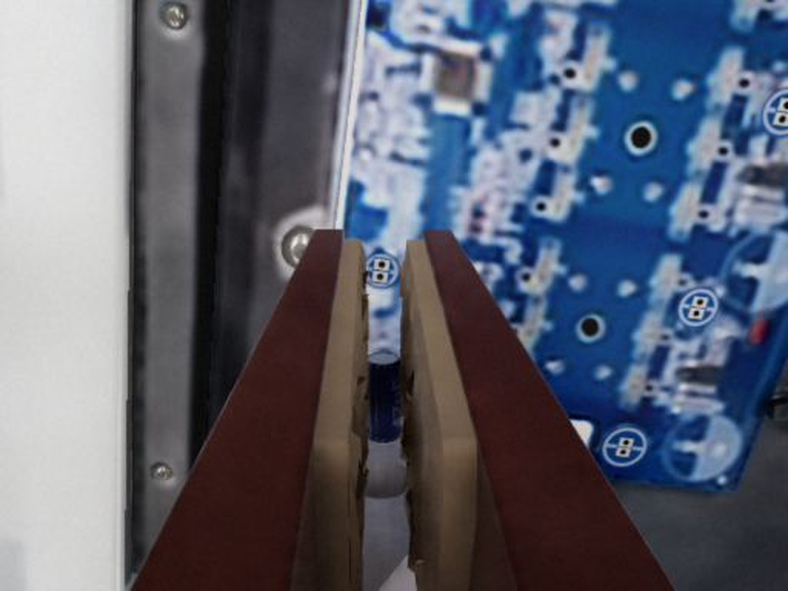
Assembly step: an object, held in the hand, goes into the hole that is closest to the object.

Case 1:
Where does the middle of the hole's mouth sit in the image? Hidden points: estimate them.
(381, 478)
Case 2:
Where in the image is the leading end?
(383, 436)
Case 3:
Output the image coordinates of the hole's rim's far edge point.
(381, 460)
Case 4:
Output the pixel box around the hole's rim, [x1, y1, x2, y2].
[350, 460, 412, 498]
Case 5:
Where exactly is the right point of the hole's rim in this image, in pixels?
(412, 478)
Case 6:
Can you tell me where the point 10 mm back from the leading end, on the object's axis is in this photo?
(382, 365)
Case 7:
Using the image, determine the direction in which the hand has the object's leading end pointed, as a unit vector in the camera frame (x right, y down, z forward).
[0.00, 0.96, 0.28]
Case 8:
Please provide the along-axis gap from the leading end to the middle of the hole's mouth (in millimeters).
9.6 mm
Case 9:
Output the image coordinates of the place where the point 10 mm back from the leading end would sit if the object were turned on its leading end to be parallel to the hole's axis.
(384, 366)
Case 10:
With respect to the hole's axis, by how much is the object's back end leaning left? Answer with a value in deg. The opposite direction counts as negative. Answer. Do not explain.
1
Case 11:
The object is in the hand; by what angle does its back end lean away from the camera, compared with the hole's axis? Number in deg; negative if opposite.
2
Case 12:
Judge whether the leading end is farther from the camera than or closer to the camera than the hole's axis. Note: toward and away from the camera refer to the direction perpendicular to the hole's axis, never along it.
closer
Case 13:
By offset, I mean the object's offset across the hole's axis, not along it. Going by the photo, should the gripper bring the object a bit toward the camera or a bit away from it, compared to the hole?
A bit away from the camera, 4.3 mm.
